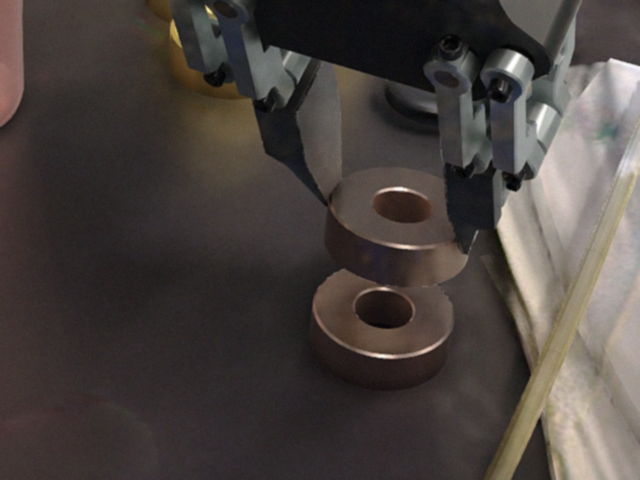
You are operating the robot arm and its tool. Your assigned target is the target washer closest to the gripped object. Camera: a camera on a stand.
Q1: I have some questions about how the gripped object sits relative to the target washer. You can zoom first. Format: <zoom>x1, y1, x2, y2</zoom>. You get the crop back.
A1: <zoom>260, 170, 500, 410</zoom>
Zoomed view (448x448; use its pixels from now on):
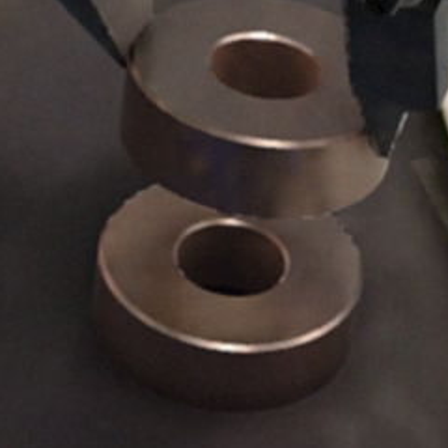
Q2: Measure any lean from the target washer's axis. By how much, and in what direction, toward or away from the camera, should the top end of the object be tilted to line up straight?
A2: 5° toward the camera
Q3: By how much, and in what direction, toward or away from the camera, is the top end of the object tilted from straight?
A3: 5° away from the camera
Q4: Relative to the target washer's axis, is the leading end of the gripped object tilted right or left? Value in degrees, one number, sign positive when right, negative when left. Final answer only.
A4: -1
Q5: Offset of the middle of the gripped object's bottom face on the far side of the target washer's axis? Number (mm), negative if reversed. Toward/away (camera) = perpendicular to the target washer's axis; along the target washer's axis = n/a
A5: 3
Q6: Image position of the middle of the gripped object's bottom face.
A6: [253, 142]
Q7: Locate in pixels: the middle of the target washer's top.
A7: [231, 257]
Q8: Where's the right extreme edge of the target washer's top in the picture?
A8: [364, 277]
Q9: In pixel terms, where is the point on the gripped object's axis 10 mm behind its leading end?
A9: [262, 86]
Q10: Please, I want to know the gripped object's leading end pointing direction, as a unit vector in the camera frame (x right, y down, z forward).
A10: [-0.11, 0.82, 0.56]
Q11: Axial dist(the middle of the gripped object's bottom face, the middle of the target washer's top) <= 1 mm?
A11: No
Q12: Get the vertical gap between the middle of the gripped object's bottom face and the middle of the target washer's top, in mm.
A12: 20 mm
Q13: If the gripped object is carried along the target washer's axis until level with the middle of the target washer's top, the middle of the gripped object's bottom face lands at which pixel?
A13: [238, 244]
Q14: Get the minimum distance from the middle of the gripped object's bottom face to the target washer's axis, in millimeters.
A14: 3 mm
